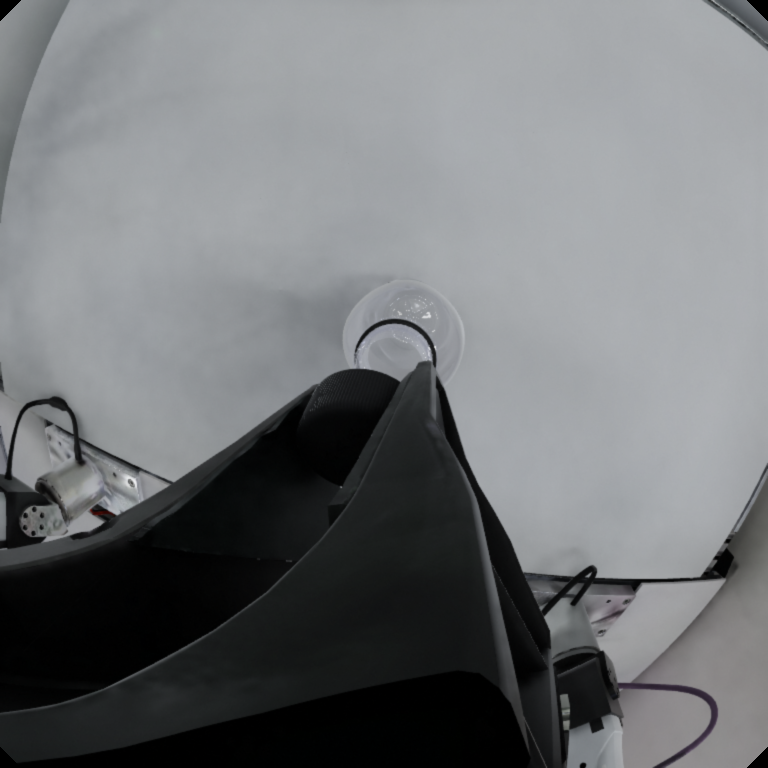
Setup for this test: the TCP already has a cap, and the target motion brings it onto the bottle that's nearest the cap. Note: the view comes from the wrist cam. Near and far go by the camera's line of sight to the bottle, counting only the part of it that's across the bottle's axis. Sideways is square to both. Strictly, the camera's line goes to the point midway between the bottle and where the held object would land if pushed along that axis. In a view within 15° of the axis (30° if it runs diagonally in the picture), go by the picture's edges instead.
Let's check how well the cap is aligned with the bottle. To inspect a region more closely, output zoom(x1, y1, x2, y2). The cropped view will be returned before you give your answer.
zoom(250, 300, 480, 530)
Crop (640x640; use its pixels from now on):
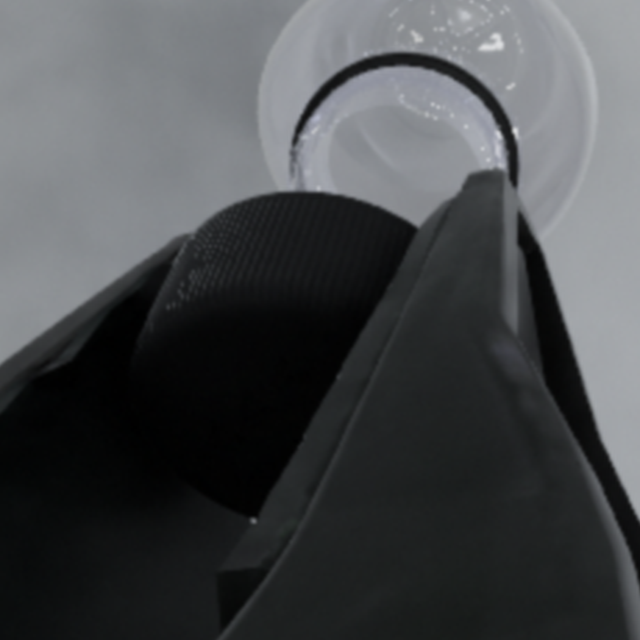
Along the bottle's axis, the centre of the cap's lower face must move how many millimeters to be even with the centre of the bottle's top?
29.5 mm
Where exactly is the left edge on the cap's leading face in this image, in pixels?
(173, 269)
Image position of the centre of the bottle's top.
(394, 194)
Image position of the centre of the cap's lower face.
(322, 323)
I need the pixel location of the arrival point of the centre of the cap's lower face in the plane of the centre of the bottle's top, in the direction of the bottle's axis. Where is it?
(362, 233)
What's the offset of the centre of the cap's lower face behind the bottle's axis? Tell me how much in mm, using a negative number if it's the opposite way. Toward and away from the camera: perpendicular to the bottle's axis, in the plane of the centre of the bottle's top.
+6.1
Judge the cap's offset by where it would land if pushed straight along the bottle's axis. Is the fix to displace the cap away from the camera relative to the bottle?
No
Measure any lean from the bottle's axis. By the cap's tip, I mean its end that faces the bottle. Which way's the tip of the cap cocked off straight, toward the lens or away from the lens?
Toward
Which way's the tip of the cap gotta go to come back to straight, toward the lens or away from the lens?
Away
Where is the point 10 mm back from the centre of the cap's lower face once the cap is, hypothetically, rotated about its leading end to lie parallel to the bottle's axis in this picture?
(303, 366)
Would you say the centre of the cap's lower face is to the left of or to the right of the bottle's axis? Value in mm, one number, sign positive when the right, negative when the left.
-1.7
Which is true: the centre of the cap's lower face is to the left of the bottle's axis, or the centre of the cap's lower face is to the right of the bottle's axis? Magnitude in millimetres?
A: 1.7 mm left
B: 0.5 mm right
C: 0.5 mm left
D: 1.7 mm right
A
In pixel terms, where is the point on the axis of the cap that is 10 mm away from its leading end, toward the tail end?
(300, 397)
